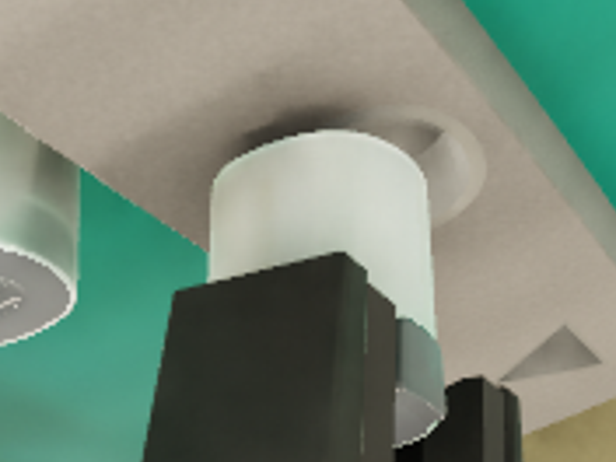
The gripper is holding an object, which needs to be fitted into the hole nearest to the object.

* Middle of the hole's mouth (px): [366, 188]
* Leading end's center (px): [319, 192]
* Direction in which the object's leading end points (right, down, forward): [0.01, -0.83, 0.55]
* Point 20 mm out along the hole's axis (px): [390, 301]
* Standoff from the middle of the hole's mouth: 4.5 mm
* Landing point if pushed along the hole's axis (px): [315, 168]
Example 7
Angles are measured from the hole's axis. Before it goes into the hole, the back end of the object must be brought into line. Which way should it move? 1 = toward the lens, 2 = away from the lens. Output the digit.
1
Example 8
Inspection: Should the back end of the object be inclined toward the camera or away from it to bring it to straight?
The back end should be inclined 3.6° toward the camera.
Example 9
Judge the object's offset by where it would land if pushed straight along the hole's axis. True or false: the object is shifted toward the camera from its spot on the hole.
True
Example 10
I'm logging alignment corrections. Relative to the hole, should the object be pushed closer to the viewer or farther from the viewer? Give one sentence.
It should be pushed farther from the viewer.
